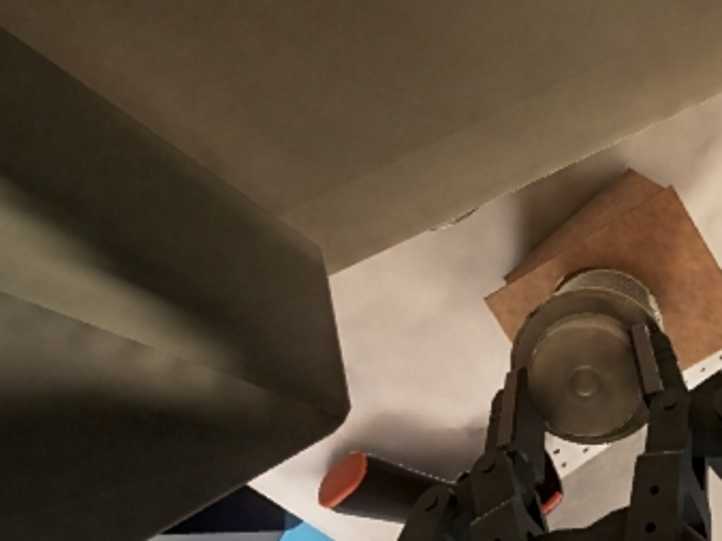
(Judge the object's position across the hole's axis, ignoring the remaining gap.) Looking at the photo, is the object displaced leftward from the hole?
No
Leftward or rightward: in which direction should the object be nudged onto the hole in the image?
Leftward
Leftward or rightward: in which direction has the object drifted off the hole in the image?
Rightward
